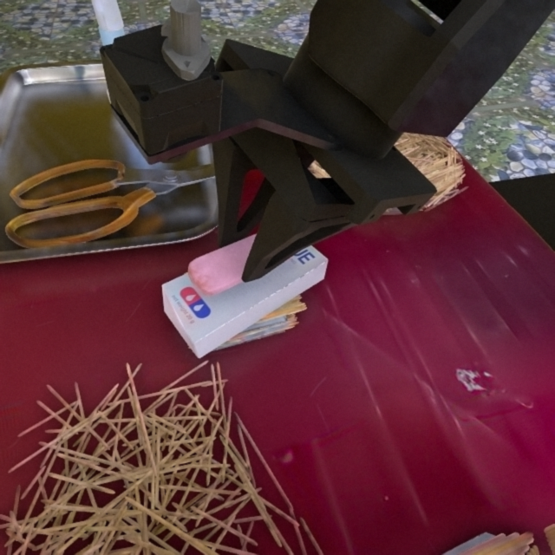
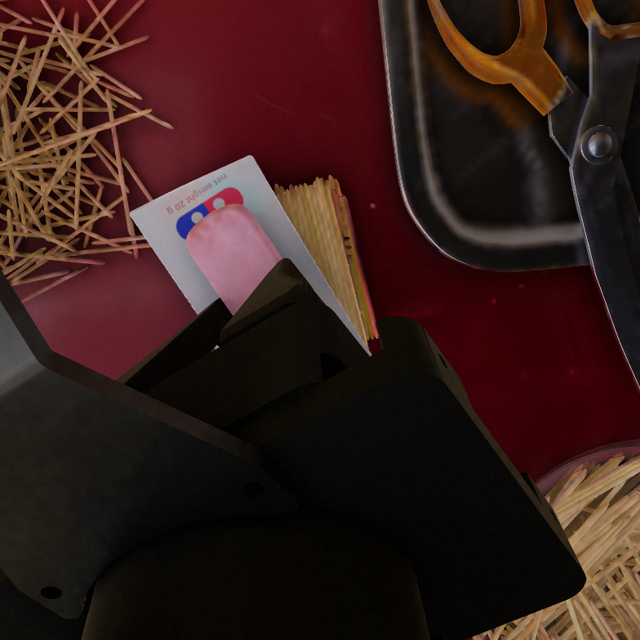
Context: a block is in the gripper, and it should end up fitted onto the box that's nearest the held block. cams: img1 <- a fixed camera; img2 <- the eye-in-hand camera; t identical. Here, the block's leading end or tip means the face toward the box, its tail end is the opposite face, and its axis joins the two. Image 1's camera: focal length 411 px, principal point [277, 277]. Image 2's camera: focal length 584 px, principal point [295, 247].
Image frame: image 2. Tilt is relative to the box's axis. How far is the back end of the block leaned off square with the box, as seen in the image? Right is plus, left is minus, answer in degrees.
-7°

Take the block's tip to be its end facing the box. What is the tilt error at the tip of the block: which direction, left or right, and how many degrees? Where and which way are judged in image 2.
Right, 7°

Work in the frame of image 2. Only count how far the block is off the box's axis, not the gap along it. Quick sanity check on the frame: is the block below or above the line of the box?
Above

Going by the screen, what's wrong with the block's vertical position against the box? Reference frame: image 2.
It's high

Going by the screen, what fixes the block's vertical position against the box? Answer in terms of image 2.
Bring it lower

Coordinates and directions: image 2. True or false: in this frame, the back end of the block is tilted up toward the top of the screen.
False

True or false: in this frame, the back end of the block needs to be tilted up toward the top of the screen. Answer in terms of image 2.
True

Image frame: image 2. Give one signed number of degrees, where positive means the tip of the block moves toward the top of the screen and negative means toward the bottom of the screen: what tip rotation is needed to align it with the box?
-14

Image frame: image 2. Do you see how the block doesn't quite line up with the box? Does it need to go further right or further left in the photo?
It needs to go further left.

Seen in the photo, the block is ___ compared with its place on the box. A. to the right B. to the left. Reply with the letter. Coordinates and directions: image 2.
A
